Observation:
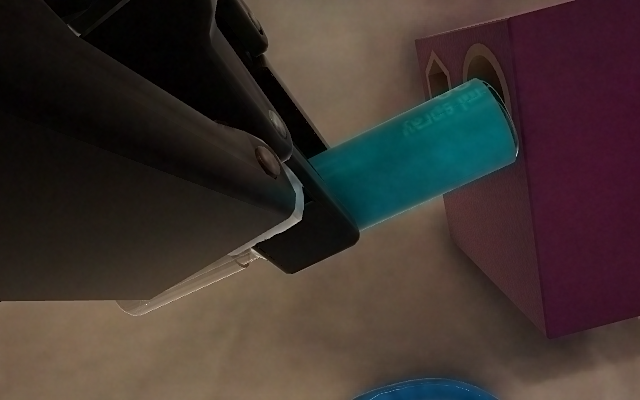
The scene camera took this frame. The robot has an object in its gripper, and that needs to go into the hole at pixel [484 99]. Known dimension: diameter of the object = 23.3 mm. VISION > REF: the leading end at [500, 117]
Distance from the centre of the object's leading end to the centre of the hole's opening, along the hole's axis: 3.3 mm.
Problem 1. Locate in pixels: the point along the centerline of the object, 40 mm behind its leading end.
[356, 184]
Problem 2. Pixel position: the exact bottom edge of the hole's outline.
[494, 143]
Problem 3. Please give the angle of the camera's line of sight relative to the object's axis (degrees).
75.9°
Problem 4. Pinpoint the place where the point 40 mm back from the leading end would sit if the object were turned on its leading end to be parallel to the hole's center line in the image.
[346, 157]
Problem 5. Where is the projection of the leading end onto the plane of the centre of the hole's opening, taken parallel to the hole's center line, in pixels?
[512, 114]
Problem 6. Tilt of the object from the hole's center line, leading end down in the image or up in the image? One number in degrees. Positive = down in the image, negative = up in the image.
-11.1
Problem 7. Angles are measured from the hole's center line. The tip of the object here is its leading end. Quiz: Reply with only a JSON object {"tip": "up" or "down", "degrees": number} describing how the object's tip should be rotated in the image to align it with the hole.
{"tip": "down", "degrees": 11.1}
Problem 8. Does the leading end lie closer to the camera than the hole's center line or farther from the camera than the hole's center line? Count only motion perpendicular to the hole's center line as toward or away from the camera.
Closer
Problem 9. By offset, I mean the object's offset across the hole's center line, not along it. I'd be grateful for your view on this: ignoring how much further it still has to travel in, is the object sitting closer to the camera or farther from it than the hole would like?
closer
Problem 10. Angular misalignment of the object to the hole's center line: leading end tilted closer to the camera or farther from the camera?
Closer
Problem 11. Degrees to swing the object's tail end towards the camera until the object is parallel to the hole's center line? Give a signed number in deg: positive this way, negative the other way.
8.2
